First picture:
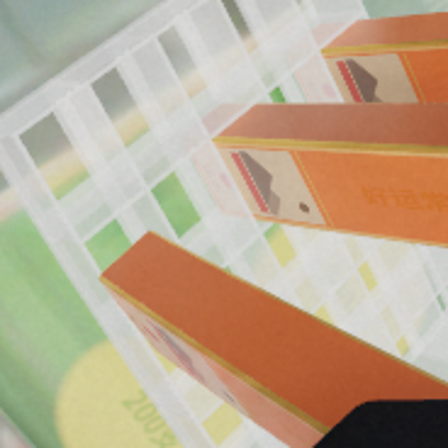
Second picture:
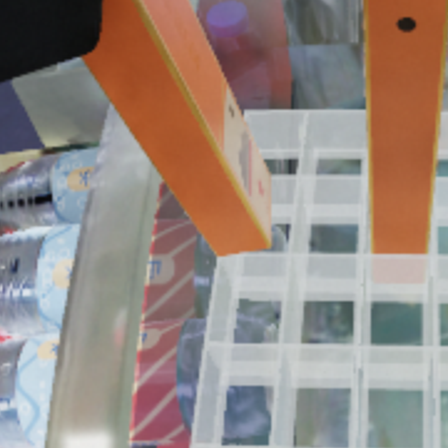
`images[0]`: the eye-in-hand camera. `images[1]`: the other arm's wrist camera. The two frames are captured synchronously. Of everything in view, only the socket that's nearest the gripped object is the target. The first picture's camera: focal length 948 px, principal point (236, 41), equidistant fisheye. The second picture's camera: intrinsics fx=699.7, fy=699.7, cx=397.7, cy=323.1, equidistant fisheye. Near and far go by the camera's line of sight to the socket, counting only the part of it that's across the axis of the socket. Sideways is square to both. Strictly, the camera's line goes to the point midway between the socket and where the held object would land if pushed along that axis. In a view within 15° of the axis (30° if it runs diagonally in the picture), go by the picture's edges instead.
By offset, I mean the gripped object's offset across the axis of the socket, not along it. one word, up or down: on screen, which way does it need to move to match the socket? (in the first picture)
up
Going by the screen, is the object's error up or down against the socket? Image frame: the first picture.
The error is down on the screen.
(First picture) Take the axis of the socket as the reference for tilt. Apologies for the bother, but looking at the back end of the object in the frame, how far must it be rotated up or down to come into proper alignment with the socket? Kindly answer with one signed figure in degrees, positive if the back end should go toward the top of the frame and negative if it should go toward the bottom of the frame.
+8.4°
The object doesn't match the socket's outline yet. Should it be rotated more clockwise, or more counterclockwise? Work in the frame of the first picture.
It should be rotated more clockwise.
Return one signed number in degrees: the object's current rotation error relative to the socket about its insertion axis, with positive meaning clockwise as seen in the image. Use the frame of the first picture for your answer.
-6.6
